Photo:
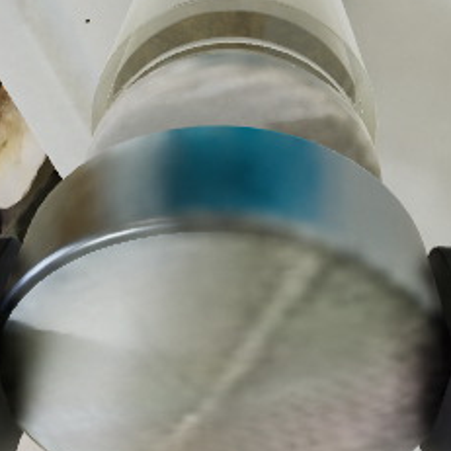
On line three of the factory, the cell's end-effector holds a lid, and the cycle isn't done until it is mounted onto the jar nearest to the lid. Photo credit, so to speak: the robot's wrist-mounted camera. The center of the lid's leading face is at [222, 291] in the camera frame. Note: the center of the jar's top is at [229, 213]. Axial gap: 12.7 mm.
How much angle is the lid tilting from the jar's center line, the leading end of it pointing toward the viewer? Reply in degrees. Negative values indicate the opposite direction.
+4

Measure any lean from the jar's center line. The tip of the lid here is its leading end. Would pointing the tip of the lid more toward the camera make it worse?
Yes

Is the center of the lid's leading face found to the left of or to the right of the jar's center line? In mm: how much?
0.4 mm left

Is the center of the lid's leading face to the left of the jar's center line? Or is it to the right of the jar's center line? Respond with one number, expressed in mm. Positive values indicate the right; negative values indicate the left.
-0.4

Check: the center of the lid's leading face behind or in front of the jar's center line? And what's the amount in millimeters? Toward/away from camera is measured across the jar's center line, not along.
1.8 mm behind

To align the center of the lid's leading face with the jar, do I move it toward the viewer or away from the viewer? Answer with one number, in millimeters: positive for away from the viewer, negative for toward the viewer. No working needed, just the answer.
-1.8

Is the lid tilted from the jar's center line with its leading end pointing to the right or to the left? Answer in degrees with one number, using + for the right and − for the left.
0
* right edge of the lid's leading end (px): [422, 301]
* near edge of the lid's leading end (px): [230, 121]
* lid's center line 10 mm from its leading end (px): [219, 363]
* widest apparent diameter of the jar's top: 307 px
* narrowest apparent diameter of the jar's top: 250 px
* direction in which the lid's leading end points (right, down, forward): [0.05, -0.63, 0.77]
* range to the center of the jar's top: 8.5 cm
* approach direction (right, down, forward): [0.04, -0.58, 0.81]
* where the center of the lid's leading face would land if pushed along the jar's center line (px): [226, 224]
